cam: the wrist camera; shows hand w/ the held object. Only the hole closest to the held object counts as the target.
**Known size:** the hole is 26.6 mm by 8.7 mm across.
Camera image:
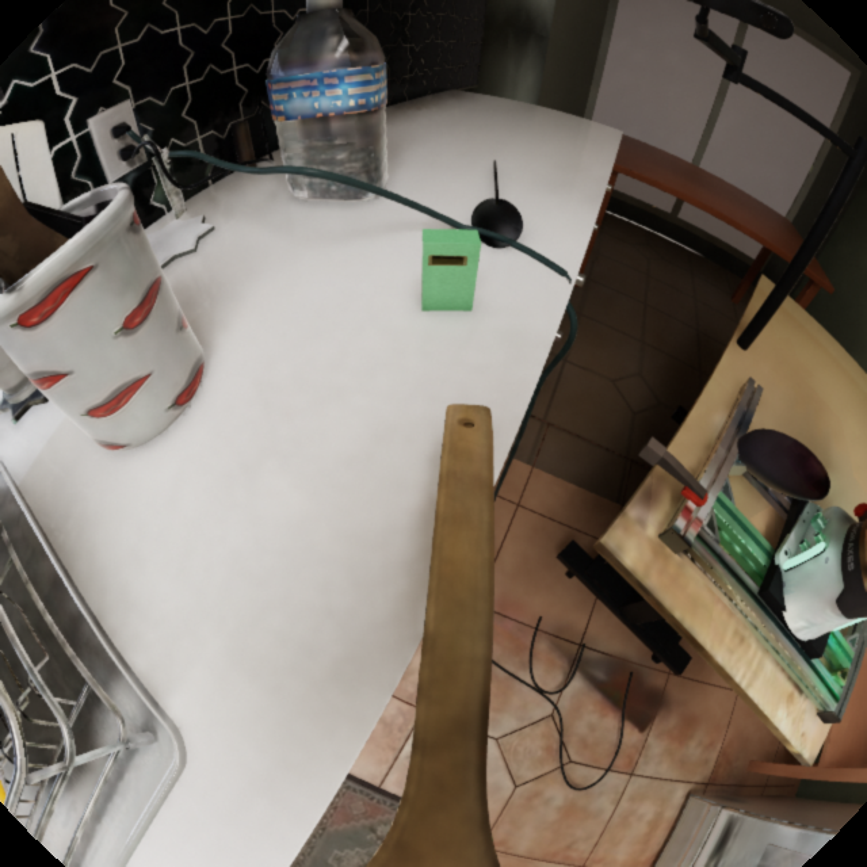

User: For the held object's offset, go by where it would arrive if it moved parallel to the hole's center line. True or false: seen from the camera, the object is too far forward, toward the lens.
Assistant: True
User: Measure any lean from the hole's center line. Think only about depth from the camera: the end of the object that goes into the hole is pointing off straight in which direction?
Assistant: Away from the camera
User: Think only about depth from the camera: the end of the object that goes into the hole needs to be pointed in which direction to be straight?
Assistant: Toward the camera
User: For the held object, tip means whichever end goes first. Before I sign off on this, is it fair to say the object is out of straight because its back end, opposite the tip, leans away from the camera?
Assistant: No
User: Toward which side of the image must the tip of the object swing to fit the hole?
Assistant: Left
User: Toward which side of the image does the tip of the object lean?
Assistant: Right
